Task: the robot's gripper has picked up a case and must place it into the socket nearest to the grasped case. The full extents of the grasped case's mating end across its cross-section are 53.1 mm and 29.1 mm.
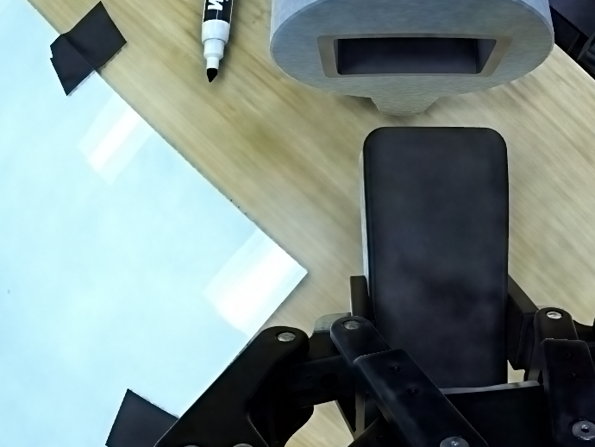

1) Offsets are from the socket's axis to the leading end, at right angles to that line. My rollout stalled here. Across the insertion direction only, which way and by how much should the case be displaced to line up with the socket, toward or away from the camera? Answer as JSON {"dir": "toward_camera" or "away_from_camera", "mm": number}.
{"dir": "toward_camera", "mm": 10}

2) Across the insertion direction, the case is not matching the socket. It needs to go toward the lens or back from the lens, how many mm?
Toward the lens, 10 mm.

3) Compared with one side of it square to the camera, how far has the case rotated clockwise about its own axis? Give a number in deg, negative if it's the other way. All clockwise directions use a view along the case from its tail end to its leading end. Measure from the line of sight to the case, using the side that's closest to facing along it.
10

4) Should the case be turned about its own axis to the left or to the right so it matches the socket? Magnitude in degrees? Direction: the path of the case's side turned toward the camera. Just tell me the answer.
Left, 3 degrees

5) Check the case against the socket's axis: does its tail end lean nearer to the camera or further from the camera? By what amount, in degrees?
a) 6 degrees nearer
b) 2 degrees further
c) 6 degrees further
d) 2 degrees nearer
d

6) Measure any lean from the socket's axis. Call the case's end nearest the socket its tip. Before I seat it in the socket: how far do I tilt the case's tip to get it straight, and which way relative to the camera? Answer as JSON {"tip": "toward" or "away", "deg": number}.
{"tip": "toward", "deg": 2}

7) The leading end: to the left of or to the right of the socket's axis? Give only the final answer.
Right

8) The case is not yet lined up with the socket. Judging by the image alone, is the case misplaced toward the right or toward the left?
Toward the right

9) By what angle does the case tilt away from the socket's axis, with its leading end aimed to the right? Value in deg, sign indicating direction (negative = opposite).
0
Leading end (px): [429, 133]
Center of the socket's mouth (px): [412, 57]
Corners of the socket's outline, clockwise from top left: [329, 39], [500, 39], [479, 74], [338, 75]
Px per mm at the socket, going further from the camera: 1.0
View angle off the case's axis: 75 degrees
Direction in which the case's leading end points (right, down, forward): [-0.01, -1.00, 0.07]
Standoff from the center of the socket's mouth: 28 mm
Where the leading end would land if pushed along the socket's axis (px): [426, 65]
